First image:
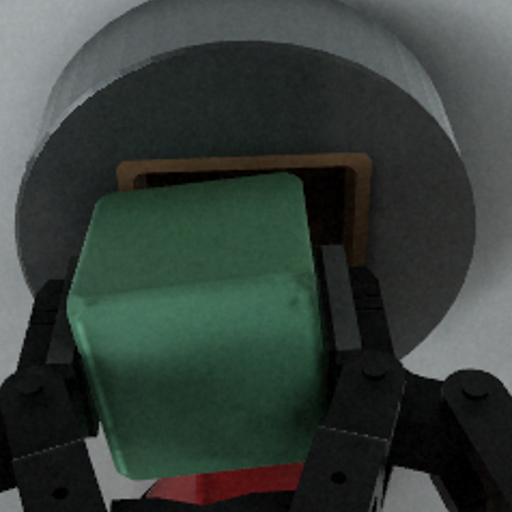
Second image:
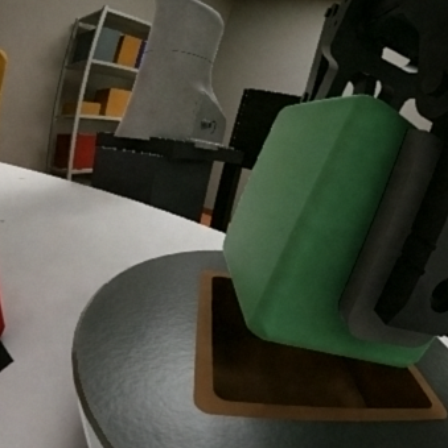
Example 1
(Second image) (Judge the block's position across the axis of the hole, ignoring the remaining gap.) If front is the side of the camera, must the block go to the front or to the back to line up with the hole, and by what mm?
To the front, 8.1 mm.
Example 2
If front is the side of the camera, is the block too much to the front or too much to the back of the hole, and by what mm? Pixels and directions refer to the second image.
Too much to the back, 8.1 mm.
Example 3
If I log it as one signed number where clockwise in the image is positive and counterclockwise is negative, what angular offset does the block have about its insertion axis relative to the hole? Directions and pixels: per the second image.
-5°
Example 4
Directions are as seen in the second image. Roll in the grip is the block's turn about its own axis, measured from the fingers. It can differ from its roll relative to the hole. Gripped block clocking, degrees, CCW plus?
+6°
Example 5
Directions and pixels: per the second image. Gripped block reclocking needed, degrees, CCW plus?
-6°
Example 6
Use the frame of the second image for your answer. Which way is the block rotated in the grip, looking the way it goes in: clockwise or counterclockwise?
counterclockwise
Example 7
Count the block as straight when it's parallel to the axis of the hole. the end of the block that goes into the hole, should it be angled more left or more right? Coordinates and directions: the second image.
right
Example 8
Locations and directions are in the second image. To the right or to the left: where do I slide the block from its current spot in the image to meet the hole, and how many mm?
To the right, 3.4 mm
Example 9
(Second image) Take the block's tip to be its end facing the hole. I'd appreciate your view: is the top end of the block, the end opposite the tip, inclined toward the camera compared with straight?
No
